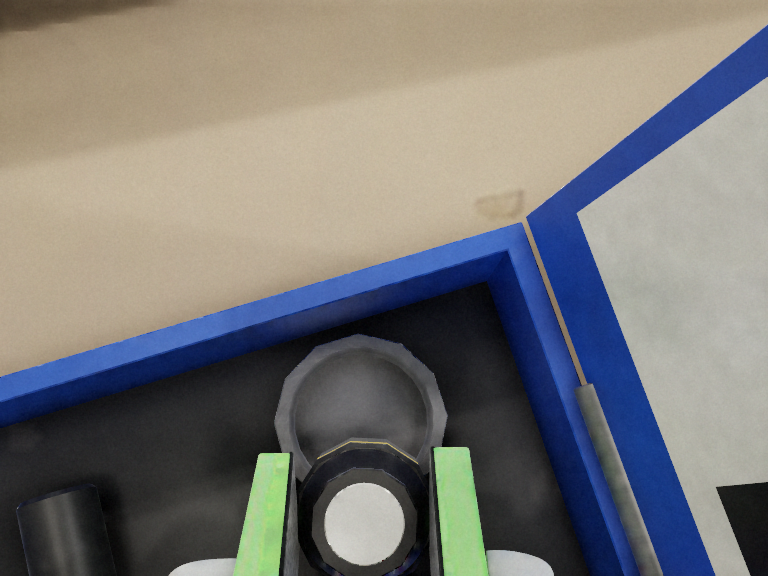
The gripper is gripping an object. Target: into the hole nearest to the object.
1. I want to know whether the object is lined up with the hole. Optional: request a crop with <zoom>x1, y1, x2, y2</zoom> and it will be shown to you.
<zoom>170, 186, 560, 576</zoom>
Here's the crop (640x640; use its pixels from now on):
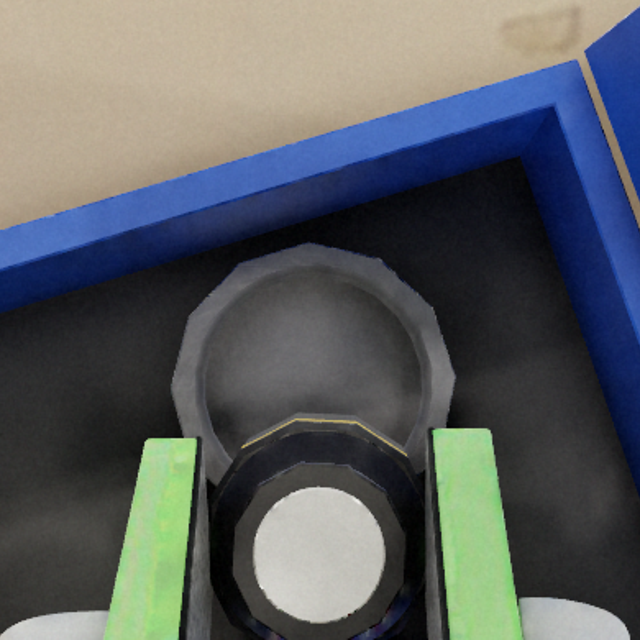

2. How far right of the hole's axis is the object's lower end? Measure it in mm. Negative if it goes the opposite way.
1

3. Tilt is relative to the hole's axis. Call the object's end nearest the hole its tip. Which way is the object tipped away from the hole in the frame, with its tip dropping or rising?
rising

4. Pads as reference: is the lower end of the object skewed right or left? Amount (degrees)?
0°

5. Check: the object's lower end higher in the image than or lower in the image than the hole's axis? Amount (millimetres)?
18 mm lower
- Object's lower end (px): (321, 520)
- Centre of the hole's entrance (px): (313, 383)
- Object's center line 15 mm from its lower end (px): (320, 540)
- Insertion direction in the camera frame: [-0.03, 0.22, 0.97]
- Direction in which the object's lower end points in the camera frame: [-0.01, 0.12, 0.99]

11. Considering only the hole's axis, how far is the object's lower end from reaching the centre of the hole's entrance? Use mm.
Can't tell exactly from nearly end-on: about 0 to 16 mm. A side view would help.
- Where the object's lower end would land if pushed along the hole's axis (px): (321, 519)
